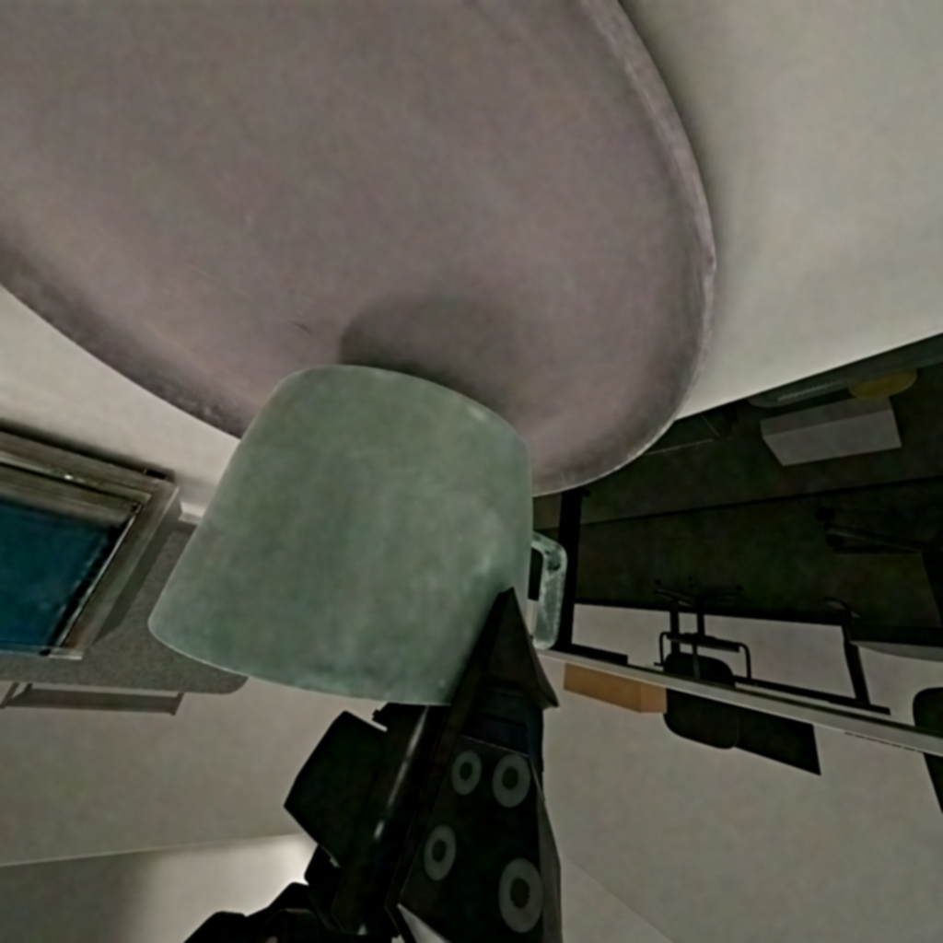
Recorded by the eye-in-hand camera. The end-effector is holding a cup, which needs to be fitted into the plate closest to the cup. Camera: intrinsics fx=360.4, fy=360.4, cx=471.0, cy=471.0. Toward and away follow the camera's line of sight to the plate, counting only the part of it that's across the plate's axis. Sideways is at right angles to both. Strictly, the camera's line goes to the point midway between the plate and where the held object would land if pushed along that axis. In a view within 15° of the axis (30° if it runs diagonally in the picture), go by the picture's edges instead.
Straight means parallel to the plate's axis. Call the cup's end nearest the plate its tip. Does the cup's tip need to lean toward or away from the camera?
It needs to lean away from the camera.
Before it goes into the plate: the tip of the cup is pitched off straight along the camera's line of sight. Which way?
Toward the lens
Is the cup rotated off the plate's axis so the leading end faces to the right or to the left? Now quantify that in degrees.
1.0 degrees left
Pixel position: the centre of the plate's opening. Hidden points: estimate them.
(350, 388)
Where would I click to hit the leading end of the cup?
(409, 433)
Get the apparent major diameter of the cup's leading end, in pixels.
247
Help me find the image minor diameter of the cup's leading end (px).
92
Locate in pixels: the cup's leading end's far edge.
(391, 462)
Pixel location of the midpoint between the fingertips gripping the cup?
(504, 601)
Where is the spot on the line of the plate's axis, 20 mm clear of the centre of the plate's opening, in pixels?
(335, 427)
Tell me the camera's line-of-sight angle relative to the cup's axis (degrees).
68.8
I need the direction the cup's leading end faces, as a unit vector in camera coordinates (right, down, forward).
[0.20, -0.93, 0.31]
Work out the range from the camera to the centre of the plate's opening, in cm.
17.3 cm
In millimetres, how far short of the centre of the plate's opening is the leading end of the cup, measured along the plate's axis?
12.3 mm
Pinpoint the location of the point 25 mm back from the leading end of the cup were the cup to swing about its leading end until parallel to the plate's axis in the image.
(394, 484)
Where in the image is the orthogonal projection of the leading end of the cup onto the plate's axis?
(341, 411)
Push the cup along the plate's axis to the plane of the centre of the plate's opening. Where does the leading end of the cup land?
(415, 410)
